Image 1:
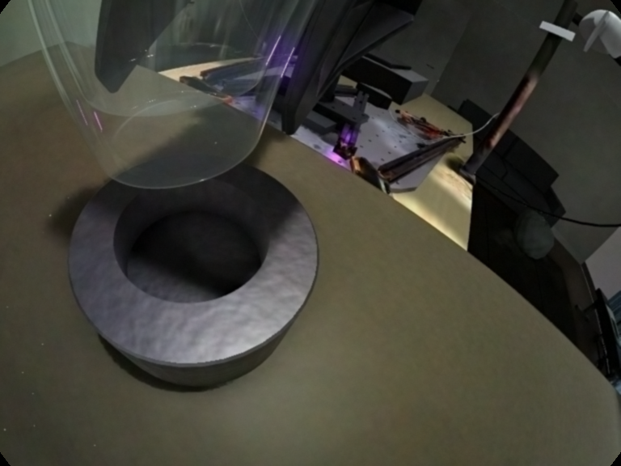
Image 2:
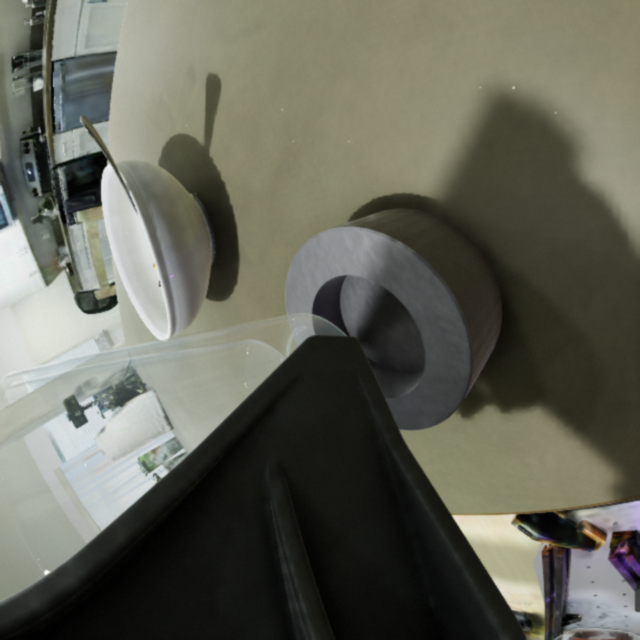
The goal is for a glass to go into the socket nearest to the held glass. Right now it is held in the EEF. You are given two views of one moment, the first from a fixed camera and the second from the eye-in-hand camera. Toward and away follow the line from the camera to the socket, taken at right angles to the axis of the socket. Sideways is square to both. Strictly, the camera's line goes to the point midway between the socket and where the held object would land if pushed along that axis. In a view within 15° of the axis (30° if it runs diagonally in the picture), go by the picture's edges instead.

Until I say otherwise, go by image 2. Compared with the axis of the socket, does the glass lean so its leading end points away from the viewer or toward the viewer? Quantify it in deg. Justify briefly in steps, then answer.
If it were straight, the glass would be seen about 58° from end-on
It's seen about 58° from end-on
Its back end leans 58 - 58 = 0°
Final answer: 0°

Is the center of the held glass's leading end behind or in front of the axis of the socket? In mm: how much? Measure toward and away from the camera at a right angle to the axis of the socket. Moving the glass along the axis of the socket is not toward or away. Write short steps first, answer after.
Image 2: leading end at [325, 384], socket at [362, 341]
Image 1: leading end at [177, 130], socket at [190, 227]
Let g be the gap along the axis, d the offset away from image 2's camera, and s the offset downward in image 2
s ≈ 3.8 mm
In image 2 it looks 18.0 mm out along the axis: 0.75 g + 0.67 d - 0.01 s = 18.0
In image 1 it looks 28.4 mm out along the axis: 0.66 g - 0.54 d + 0.52 s = 28.4
Solving: g = 32.4 mm, d = -9.3 mm
Final answer: 9.3 mm in front

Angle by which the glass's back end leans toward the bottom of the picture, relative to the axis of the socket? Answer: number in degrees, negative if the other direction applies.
-7
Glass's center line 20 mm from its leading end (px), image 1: [174, 66]
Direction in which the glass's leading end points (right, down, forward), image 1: [-0.24, 0.57, 0.79]
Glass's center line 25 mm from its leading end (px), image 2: [262, 420]
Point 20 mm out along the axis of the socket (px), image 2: [330, 366]
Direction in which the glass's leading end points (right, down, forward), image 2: [0.74, -0.33, 0.59]
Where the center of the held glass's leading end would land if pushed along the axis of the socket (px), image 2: [381, 338]
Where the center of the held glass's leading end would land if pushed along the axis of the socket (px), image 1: [179, 209]

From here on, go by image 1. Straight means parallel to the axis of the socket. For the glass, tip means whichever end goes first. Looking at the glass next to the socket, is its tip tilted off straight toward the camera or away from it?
Its tip is tilted off away from the camera.
